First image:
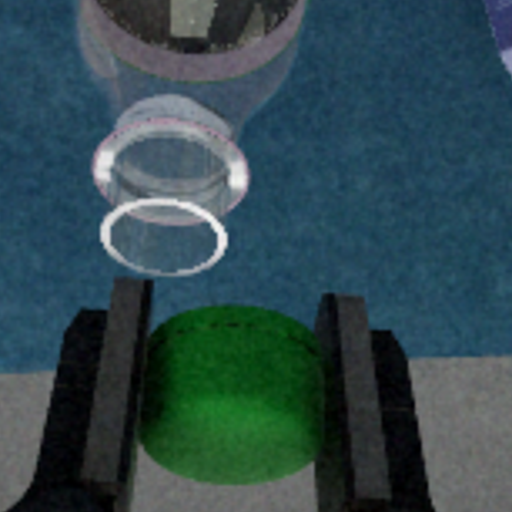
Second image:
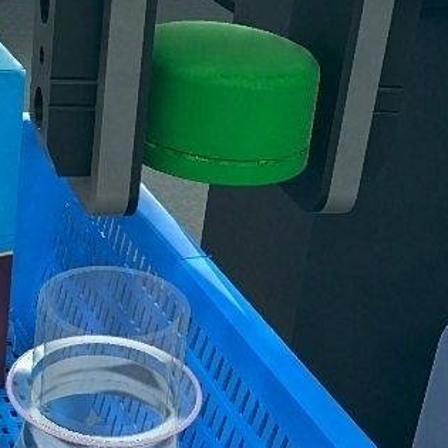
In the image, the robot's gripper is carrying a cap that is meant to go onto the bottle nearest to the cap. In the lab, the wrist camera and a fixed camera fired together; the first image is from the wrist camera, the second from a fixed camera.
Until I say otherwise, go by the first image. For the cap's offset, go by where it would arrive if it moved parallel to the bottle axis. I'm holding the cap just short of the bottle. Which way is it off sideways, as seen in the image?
Right.

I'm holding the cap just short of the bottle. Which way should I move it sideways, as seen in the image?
Left.

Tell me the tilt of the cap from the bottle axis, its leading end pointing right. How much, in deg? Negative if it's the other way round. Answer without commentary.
0

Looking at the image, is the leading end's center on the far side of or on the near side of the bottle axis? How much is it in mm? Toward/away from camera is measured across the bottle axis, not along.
near side, 3.2 mm

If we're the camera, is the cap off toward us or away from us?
toward us
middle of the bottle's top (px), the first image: [163, 239]
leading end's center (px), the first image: [233, 354]
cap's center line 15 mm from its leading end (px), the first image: [231, 438]
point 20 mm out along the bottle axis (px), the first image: [153, 329]
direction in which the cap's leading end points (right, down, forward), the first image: [0.02, -0.69, 0.72]
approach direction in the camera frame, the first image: [0.03, -0.70, 0.71]
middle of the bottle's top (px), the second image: [114, 302]
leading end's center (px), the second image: [212, 148]
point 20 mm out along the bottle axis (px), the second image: [127, 191]
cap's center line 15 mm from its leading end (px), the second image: [225, 58]
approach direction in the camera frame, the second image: [-0.14, 0.89, 0.44]
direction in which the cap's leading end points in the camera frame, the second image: [-0.14, 0.90, 0.42]
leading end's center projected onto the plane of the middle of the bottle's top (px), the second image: [192, 288]
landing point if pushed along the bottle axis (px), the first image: [238, 234]
